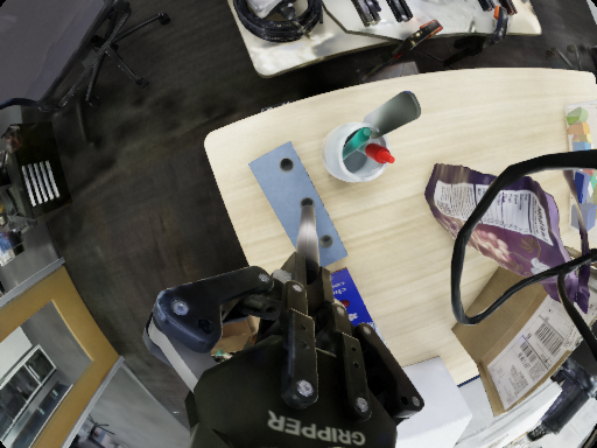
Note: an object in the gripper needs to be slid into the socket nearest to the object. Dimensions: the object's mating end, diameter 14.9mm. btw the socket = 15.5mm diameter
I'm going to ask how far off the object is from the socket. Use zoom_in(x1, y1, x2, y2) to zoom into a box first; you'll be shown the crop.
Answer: zoom_in(230, 150, 350, 270)
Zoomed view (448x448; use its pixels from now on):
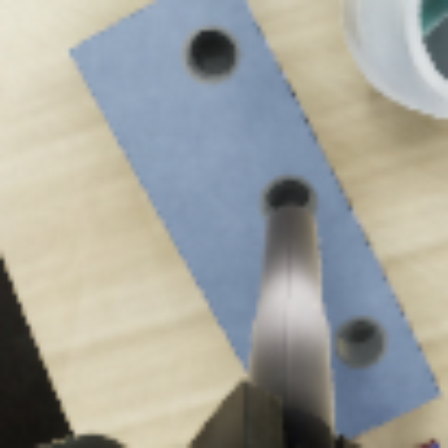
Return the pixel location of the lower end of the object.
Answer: [291, 228]
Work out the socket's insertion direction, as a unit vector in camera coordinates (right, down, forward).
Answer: [0.01, -0.29, 0.96]
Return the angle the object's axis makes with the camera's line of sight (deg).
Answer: 21°
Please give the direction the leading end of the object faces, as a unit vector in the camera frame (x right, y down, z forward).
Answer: [0.04, -0.40, 0.92]
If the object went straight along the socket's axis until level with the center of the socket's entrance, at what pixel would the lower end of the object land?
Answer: [288, 203]
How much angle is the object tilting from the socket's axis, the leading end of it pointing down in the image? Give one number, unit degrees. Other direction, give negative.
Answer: -7
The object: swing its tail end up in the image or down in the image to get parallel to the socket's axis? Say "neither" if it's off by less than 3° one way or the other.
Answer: up
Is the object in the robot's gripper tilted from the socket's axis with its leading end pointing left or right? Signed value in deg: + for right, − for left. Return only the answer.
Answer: 2
